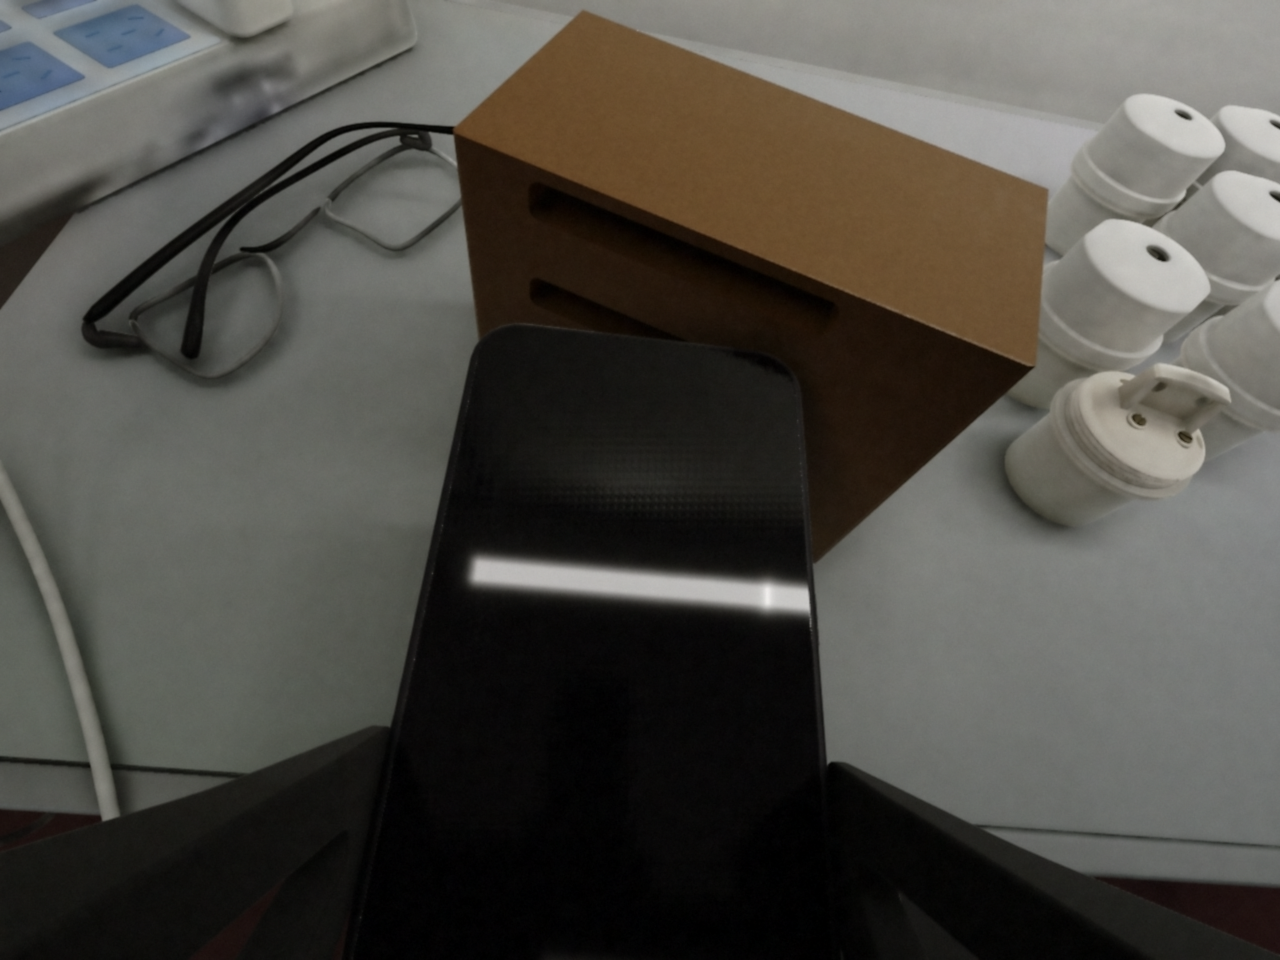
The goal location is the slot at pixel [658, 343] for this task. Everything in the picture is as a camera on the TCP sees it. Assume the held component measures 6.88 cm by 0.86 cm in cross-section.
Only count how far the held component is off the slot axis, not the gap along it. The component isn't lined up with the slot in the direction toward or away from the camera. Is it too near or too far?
Too near

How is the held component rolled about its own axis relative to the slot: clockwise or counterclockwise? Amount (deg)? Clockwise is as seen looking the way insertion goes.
1 deg counterclockwise

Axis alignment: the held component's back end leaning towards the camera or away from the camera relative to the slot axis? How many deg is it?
1 deg away

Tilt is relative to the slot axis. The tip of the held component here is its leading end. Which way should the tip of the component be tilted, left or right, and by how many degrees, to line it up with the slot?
Right, 20 degrees

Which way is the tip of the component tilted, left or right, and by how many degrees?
Left, 20 degrees

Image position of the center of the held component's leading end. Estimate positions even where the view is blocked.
[641, 345]

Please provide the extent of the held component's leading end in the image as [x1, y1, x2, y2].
[503, 316, 779, 371]

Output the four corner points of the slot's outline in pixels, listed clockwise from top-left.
[529, 274], [798, 387], [784, 410], [529, 302]

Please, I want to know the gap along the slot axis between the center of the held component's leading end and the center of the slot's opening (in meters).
0.014

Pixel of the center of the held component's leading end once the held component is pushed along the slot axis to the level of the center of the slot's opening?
[664, 304]

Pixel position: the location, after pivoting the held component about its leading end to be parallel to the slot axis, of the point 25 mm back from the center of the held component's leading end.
[592, 431]
